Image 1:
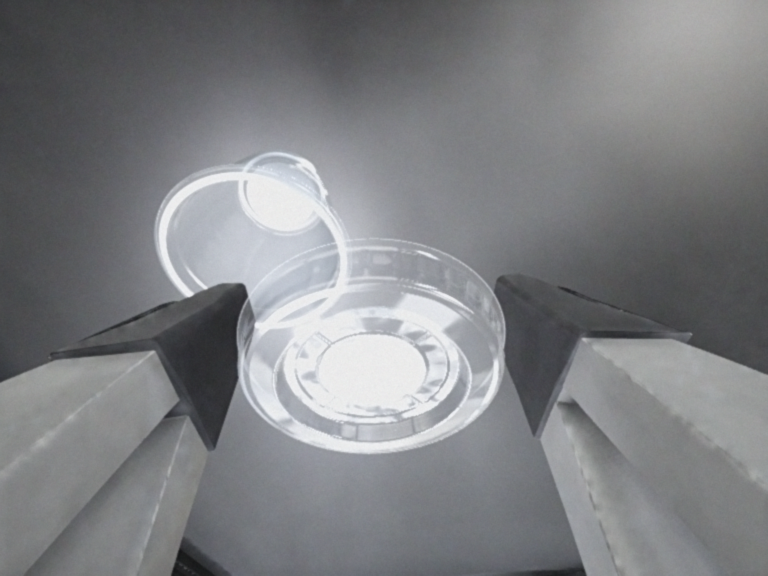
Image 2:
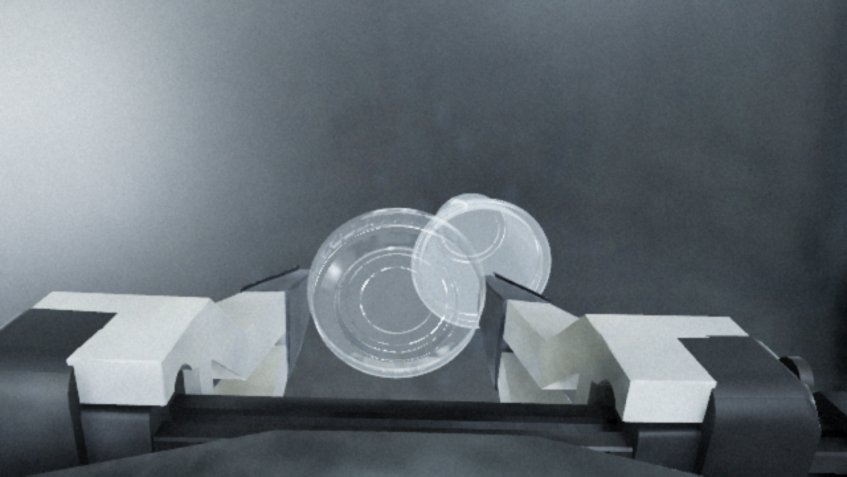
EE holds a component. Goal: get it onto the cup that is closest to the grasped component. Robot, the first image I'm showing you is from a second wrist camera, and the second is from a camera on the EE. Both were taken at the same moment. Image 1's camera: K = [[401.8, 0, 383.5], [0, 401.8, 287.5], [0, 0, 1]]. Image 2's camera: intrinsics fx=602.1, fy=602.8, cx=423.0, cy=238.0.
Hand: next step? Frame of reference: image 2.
Shift the component 24.9 mm right and 8.2 mm to the far side. Then guide it straight on.
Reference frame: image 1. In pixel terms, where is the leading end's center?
[372, 352]
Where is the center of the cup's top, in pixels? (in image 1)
[255, 261]
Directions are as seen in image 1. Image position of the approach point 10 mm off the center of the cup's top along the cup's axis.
[245, 288]
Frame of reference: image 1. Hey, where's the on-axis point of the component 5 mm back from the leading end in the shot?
[372, 374]
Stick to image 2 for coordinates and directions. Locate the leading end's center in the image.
[397, 293]
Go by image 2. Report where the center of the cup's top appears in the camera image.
[481, 267]
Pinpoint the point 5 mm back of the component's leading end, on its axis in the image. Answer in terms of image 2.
[397, 301]
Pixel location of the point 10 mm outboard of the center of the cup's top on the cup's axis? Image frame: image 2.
[485, 281]
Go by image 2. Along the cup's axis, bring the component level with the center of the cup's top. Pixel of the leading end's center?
[397, 255]
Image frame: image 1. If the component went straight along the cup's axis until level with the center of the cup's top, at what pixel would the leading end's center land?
[371, 268]
